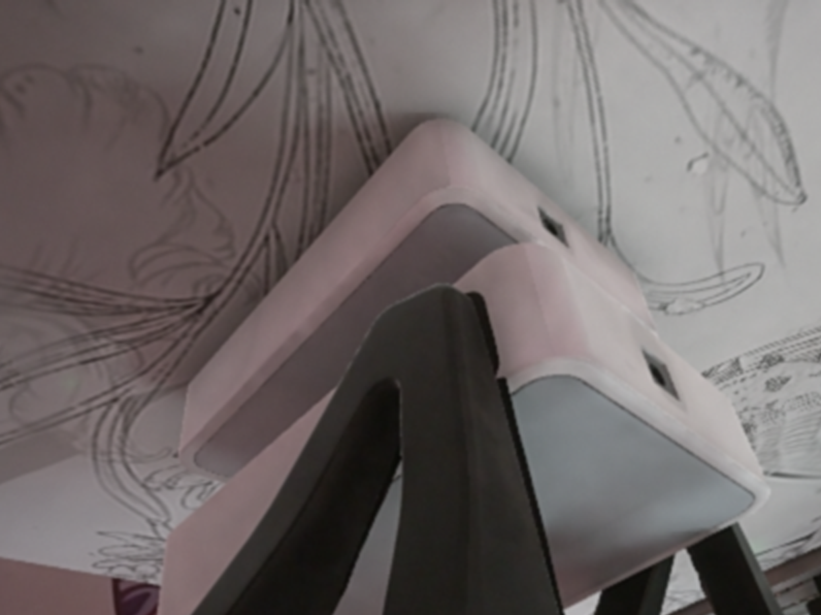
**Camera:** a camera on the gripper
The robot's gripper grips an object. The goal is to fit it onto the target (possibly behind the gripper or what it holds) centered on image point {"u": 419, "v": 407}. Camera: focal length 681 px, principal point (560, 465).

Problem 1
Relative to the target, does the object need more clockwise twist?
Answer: No.

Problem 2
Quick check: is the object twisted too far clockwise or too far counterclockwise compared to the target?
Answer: clockwise

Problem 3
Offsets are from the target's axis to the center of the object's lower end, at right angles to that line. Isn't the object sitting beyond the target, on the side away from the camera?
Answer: No

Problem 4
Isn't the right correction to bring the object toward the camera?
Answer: No

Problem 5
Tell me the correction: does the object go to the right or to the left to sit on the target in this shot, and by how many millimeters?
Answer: To the left, 5.1 millimeters

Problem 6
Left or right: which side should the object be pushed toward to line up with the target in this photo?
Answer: left

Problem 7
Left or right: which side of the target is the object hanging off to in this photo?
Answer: right
